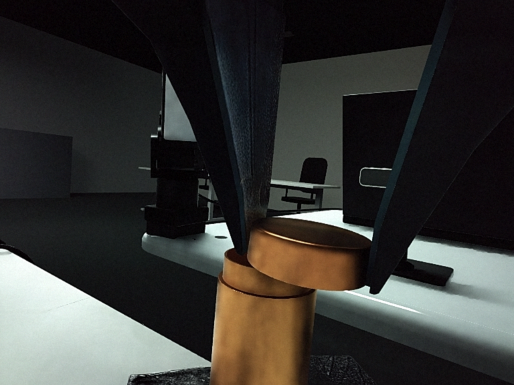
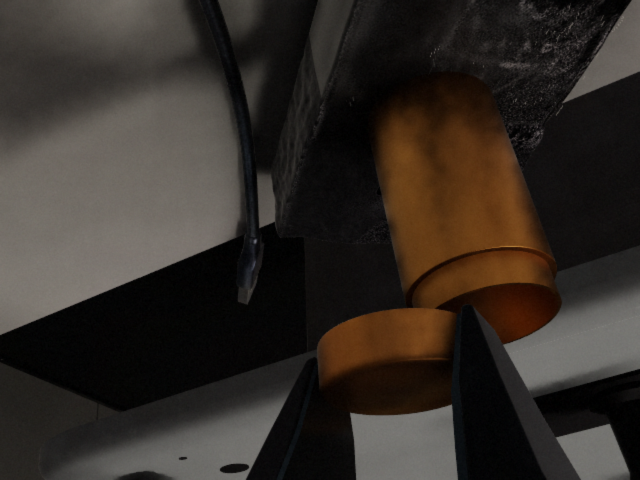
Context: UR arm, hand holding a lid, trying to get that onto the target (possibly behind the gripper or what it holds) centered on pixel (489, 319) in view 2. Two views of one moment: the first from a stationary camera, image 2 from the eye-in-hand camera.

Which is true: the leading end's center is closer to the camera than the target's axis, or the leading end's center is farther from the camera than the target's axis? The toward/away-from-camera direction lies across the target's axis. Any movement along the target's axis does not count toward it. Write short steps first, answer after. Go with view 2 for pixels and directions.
View 2: leading end at (397, 343), target at (489, 319)
View 1: leading end at (306, 265), target at (269, 256)
Let g be the gap along the axis, d the offset away from view 2's camera, and s the offset to the right in view 2
s ≈ -19.9 mm
In view 2 it looks 0.0 mm out along the axis: 0.91 g + 0.42 d + 0.03 s = 0.0
In view 1 it looks 10.4 mm across the axis (right is positive): 0.7 d - 0.72 s = 10.4
Solving: g = 3.2 mm, d = -5.6 mm
Answer: Closer

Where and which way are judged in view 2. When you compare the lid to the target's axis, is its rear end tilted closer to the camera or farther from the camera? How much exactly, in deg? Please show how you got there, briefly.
If it were straight, the lid would be seen about 66° from end-on
It's seen about 67° from end-on
Its rear end leans 67 - 66 = 1° farther from the camera, so its leading end points closer to the camera
Answer: 1° farther
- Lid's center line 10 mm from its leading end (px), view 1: (311, 231)
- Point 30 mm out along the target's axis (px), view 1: (277, 167)
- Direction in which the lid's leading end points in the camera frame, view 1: [-0.15, 0.98, 0.10]
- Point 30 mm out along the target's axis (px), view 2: (530, 460)
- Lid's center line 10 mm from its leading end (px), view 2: (403, 389)
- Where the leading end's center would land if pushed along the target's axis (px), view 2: (394, 329)
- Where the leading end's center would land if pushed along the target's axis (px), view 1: (304, 277)
